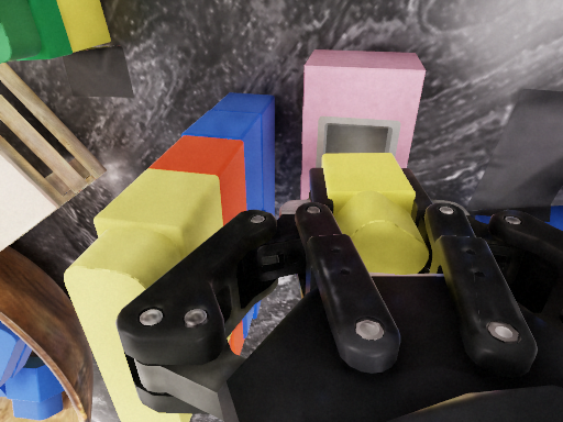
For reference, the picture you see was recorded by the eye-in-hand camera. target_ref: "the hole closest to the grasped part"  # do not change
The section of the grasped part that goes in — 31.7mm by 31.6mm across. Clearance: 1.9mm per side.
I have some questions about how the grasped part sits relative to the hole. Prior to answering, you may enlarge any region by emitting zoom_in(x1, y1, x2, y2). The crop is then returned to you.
zoom_in(240, 30, 490, 280)
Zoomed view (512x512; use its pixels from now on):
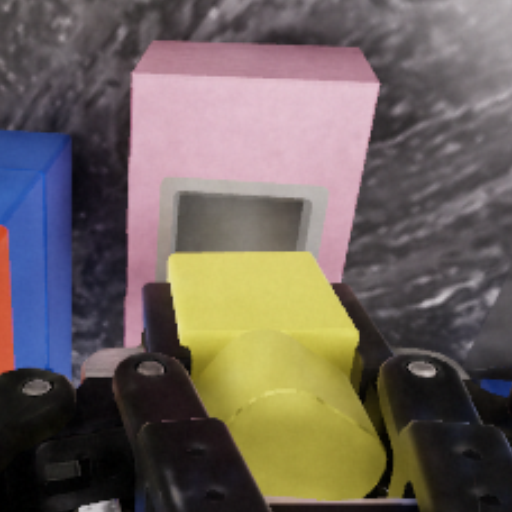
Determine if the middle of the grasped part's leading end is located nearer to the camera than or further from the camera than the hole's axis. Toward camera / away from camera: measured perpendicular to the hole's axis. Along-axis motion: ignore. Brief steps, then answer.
Leading end at [235, 316], hole at [235, 257]
Gap along the axis ≈ 37.3 mm
Pushed straight in, it lands at [238, 251]
Its miss has a component of 6.7 px nearer to the camera
Scale that way ≈ 3.44 px/mm
Offset = 6.7 / 3.44 = 1.9 mm
Answer: nearer
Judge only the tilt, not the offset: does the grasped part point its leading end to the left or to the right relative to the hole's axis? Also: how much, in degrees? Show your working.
Leading end at [235, 316]
50 mm back along its center line: [275, 445]
If it were straight, that would be at [228, 451]
The difference has a component of 46.6 px to the right
At about 5.87 px/mm, that's 46.6 / 5.87 = 7.9 mm
Its rear end leans asin(7.9 / 50) = 9° that way, so its leading end points to the left
Answer: left, 9 deg
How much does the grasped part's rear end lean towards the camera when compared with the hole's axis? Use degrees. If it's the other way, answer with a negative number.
+2
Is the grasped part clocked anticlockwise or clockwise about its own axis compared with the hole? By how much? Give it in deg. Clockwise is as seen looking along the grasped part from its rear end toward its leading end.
anticlockwise, 2 deg
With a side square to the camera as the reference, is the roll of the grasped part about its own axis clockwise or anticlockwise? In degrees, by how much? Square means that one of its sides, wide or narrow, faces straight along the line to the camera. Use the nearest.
clockwise, 19 deg
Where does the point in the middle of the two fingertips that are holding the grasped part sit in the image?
[240, 321]
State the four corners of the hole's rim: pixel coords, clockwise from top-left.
[173, 190], [313, 199], [293, 321], [166, 310]
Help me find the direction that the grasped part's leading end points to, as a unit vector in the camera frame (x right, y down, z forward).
[0.03, -0.50, 0.86]
